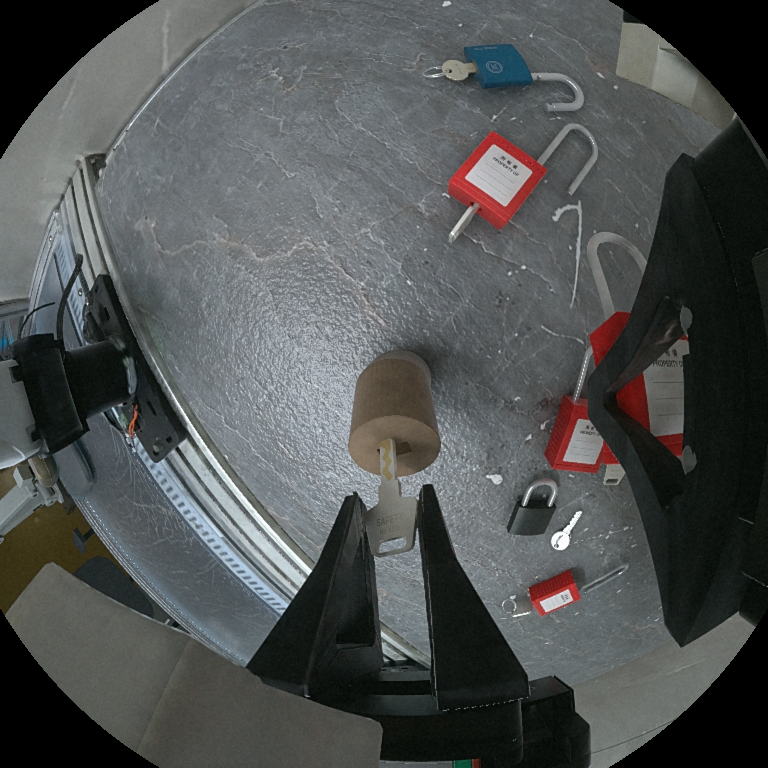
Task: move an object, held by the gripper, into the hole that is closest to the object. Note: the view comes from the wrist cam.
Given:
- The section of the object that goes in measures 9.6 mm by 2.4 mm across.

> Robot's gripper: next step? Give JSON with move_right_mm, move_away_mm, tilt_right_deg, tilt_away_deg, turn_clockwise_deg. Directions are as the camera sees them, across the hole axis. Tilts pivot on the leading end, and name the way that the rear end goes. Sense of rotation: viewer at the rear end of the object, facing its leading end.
{"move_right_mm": 3.6, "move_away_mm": 7.1, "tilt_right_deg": -2, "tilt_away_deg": -5, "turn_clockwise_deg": 11}

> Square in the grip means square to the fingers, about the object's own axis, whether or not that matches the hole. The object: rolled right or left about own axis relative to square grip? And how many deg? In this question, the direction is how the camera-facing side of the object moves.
17 deg left
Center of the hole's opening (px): (394, 450)
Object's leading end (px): (386, 440)
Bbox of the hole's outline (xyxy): [376, 440, 412, 459]
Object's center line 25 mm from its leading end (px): (389, 489)
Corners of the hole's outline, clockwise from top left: (376, 449), (407, 440), (412, 451), (382, 459)
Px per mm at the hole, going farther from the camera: 1.4
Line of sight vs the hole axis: 49 deg
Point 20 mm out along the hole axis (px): (395, 485)
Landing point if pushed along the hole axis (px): (386, 440)
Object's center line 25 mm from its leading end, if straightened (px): (386, 486)
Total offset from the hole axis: 7.9 mm
